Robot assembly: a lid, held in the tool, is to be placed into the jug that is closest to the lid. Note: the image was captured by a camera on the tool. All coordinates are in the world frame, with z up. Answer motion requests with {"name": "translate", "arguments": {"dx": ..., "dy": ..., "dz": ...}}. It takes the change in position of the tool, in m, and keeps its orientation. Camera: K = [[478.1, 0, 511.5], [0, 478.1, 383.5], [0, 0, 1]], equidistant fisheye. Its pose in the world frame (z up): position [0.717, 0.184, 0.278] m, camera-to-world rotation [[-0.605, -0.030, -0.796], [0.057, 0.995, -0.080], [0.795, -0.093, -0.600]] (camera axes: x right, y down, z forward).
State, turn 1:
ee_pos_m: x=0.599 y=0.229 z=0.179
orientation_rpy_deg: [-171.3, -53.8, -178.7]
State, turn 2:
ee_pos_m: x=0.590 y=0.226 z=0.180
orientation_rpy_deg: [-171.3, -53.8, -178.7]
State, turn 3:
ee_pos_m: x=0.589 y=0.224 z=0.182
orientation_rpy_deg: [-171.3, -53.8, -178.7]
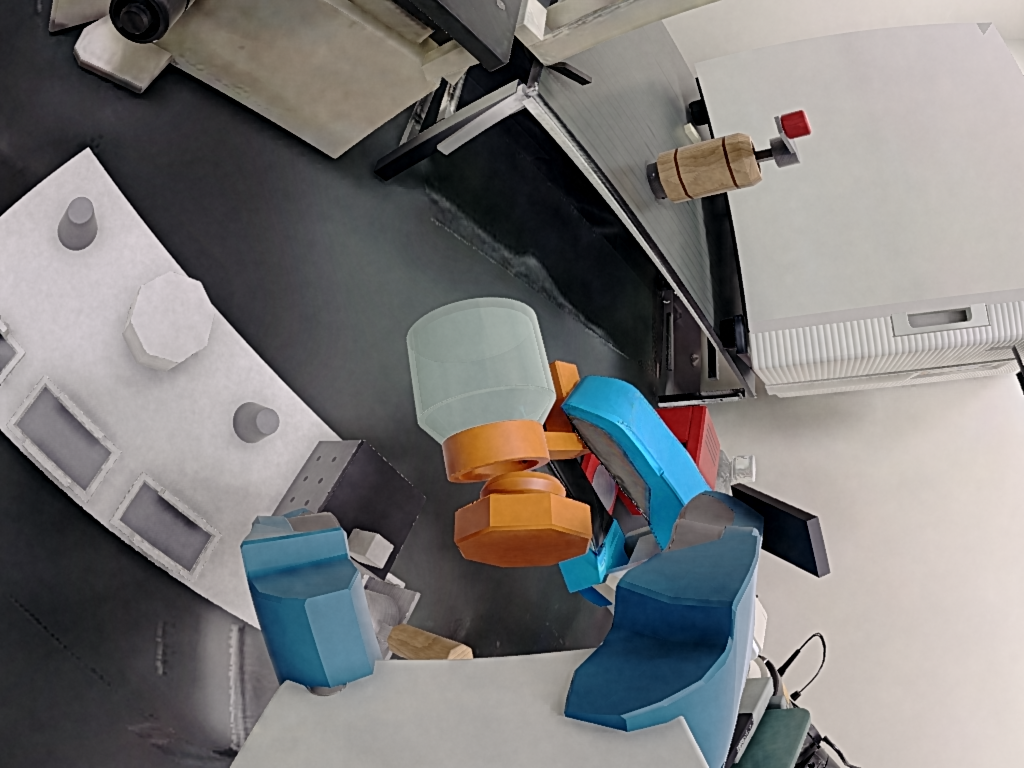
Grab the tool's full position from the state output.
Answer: x=0.589 y=0.224 z=0.182
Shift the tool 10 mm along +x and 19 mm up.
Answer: {"name": "translate", "arguments": {"dx": 0.010, "dy": 0.000, "dz": 0.019}}
